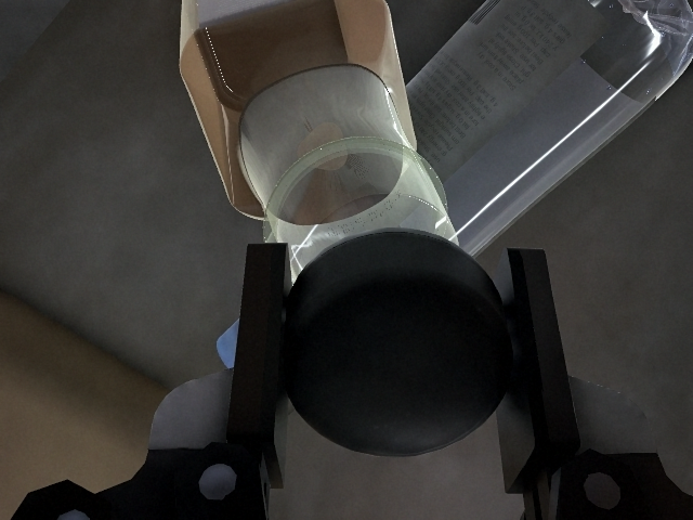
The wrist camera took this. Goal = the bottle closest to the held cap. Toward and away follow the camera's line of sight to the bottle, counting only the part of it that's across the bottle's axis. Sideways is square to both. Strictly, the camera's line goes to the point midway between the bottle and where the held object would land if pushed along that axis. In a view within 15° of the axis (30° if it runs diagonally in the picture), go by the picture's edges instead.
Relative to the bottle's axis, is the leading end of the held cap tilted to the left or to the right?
right

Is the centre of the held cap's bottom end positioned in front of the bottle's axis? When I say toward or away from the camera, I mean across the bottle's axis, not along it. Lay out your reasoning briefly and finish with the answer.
Leading end at [391, 323], bottle at [381, 270]
Gap along the axis ≈ 5.3 mm
Pushed straight on, it lands at [384, 306]
Its miss has a component of 35.0 px away from the viewer
Scale that way ≈ 4.31 px/mm
Offset = 35.0 / 4.31 = 8.1 mm
Final answer: no

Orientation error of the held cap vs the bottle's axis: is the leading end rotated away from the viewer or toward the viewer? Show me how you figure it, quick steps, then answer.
Leading end at [391, 323]
10 mm back along its center line: [394, 354]
If it were straight, that would be at [406, 356]
The difference has a component of 5.5 px toward the viewer
At about 4.4 px/mm, that's 5.5 / 4.4 = 1.2 mm
Its rear end leans asin(1.2 / 10) = 7° that way, so its leading end points away from the viewer
Final answer: away

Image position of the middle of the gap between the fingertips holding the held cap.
[391, 270]

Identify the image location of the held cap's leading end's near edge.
[353, 232]

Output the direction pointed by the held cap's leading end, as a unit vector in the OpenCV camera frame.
[0.00, -0.46, 0.89]

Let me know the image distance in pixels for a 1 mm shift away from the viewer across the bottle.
4.5

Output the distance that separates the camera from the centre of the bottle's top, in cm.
12.7 cm

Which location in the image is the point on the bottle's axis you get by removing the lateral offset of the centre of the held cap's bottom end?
[388, 285]
